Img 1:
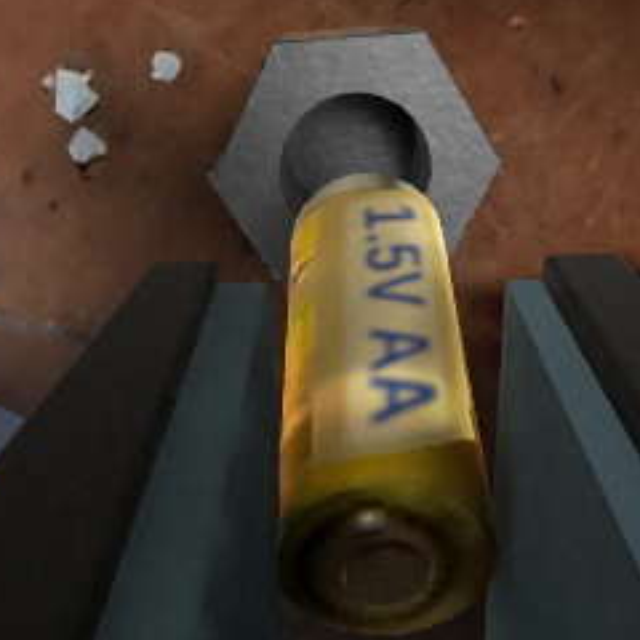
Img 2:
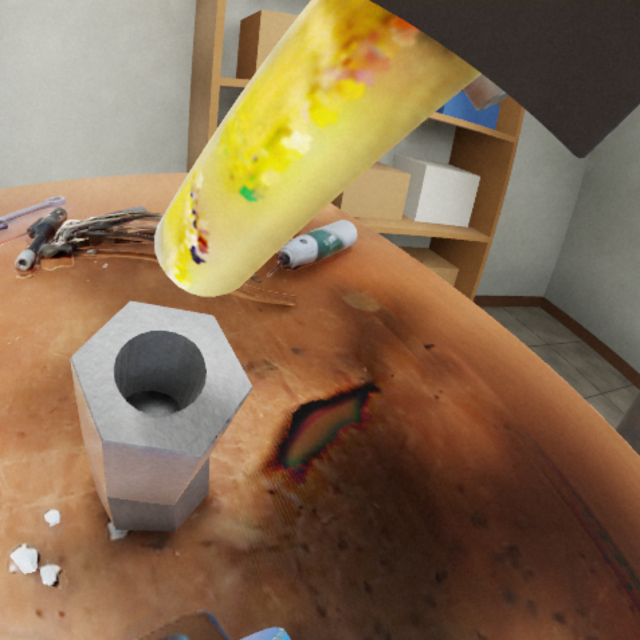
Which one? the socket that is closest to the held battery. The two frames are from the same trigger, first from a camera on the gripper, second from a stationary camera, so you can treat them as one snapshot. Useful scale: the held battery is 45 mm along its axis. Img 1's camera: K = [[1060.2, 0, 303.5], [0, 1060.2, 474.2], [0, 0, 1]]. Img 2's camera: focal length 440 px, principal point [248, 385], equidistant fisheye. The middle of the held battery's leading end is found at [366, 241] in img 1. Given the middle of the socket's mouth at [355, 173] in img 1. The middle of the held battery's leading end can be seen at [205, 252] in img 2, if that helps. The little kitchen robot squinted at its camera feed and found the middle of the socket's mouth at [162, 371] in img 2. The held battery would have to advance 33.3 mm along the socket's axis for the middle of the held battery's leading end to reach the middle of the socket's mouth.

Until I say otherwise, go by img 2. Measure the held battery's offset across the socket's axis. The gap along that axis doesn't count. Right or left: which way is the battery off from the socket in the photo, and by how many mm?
Right, 2 mm
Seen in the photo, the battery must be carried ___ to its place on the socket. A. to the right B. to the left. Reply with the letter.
B
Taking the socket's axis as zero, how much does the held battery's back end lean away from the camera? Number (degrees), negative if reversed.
-7
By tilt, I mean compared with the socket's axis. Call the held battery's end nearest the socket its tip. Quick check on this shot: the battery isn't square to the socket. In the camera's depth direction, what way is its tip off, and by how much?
Away from the camera, 7°
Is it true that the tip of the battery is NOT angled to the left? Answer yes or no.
no
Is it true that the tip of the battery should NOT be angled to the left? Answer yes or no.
yes
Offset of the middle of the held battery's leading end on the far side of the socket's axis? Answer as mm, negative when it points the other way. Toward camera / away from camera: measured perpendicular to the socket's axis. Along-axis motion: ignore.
0
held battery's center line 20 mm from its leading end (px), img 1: [374, 356]
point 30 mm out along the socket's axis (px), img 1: [361, 217]
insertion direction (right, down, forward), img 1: [0.02, -0.40, 0.91]
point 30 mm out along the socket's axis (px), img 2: [189, 264]
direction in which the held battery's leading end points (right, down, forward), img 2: [-0.48, 0.27, 0.83]
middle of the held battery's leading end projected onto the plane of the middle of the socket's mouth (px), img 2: [170, 375]
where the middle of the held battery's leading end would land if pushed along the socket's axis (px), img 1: [358, 186]
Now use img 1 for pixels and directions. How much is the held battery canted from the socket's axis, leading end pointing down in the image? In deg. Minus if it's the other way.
-16
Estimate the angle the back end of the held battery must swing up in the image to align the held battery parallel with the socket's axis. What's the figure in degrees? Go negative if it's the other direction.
16
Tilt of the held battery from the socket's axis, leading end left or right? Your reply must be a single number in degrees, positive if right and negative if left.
0
